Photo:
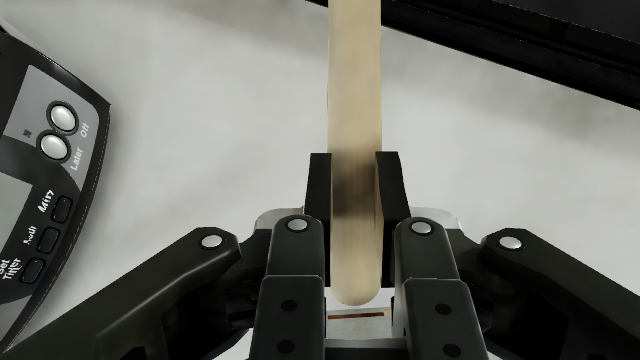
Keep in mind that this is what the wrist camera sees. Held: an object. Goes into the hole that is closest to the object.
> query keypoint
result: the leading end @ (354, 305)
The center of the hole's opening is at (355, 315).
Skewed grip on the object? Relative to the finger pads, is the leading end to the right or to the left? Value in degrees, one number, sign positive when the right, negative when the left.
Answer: 0.5
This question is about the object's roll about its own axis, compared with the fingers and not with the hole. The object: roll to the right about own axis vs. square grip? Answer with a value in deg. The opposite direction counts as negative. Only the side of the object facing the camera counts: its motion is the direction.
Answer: 1.6
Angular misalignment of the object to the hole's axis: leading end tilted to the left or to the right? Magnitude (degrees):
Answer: Left, 4.1°
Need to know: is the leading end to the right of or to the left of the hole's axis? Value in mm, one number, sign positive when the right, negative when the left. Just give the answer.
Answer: -0.3
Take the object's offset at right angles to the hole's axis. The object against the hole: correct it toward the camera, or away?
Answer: toward the camera
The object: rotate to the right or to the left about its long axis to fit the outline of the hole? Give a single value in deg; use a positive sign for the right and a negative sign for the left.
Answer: -0.8
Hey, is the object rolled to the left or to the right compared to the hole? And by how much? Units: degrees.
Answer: Right, 0.8°
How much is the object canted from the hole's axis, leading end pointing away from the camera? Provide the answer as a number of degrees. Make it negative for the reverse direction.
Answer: 1.1
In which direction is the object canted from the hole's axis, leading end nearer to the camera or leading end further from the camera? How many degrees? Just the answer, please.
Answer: Further, 1.1°
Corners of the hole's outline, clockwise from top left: (327, 315), (383, 312), (384, 316), (327, 319)
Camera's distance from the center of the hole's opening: 17.2 cm
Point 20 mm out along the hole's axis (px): (351, 258)
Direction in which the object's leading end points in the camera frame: [0.01, 0.97, 0.26]
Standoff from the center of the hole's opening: 1.1 mm
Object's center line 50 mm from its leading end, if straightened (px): (343, 159)
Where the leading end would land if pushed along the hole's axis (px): (354, 308)
